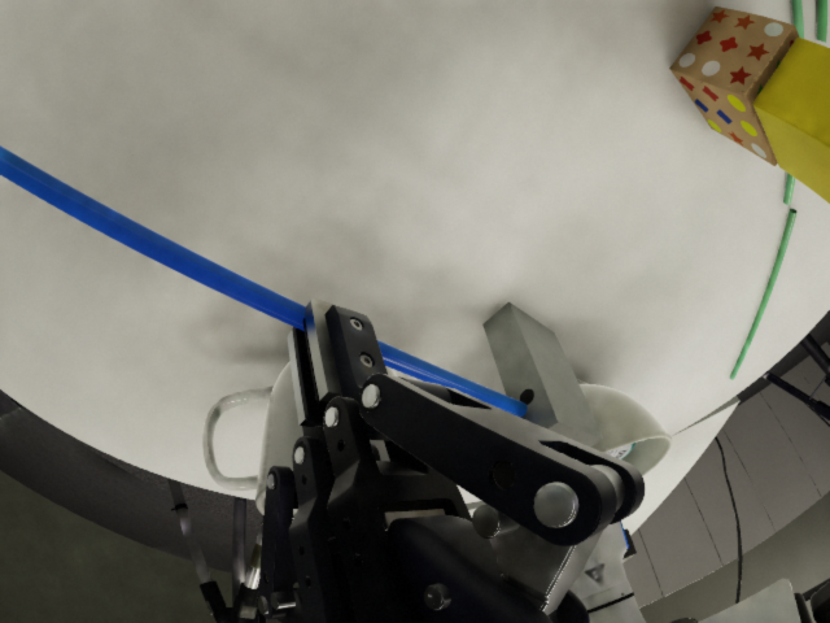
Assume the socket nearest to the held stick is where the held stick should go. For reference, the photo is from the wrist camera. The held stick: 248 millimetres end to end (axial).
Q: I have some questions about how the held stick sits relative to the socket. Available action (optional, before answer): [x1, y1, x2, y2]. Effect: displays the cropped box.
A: [470, 360, 600, 490]
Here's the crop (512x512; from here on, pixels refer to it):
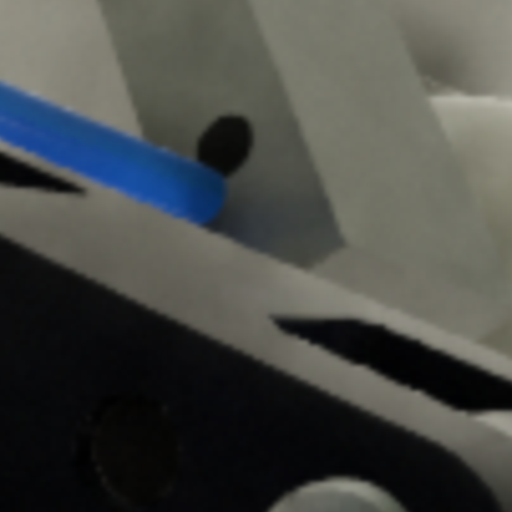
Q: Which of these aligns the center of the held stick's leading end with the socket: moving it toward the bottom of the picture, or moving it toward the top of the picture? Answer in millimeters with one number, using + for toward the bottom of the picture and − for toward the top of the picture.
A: -7
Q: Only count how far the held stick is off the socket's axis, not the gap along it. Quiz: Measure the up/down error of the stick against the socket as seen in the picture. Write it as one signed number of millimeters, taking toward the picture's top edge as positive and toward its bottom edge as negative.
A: -7 mm
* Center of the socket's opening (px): [224, 146]
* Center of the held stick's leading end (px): [202, 197]
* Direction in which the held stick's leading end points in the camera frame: [0.75, 0.40, 0.52]
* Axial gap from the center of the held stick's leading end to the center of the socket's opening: 1 mm
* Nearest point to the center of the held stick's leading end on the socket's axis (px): [218, 144]
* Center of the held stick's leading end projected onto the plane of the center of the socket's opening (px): [208, 199]
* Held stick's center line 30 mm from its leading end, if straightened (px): [55, 138]
